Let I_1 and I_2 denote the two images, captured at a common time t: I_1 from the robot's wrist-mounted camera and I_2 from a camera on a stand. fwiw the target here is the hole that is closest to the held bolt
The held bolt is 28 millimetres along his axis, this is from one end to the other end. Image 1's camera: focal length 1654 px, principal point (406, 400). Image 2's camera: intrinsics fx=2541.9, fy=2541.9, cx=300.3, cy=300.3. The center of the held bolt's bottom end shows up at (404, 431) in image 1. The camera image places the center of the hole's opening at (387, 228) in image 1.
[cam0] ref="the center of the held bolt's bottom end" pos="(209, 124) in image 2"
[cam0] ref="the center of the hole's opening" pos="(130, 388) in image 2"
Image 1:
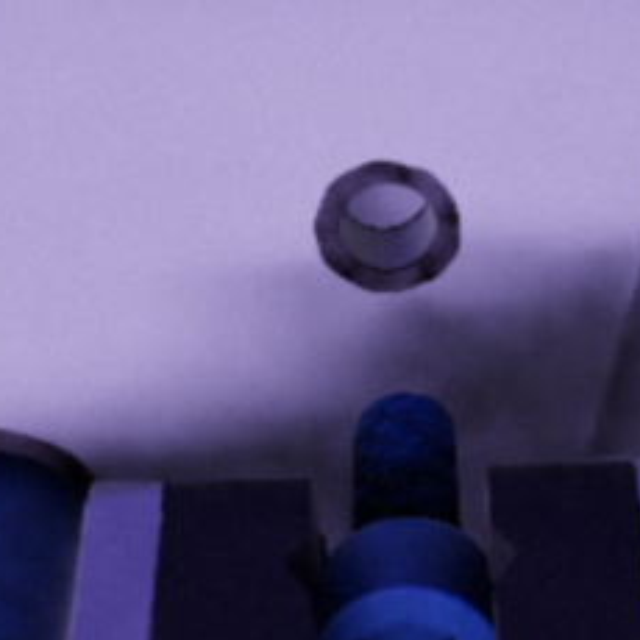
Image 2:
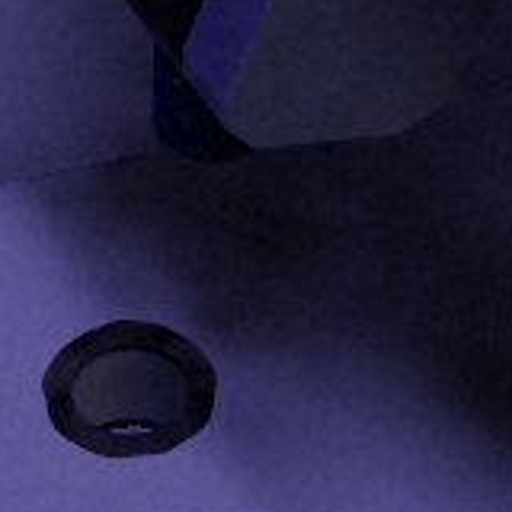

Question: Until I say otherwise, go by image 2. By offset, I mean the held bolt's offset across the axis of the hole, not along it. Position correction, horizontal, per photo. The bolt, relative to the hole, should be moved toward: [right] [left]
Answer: Left
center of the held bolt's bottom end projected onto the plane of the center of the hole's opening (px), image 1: (392, 294)
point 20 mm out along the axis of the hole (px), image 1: (397, 335)
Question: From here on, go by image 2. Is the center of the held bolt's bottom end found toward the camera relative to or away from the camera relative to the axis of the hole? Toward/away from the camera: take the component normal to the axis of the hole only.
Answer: away
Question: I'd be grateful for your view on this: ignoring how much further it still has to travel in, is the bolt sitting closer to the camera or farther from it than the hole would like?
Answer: farther
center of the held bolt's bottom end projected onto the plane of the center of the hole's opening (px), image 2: (206, 352)
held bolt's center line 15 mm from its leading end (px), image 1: (406, 543)
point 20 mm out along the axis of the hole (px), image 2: (125, 198)
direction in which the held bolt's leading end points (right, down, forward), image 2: [-0.07, 0.66, 0.75]
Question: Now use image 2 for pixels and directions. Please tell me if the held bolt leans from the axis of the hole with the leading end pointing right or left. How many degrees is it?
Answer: 1.7° left
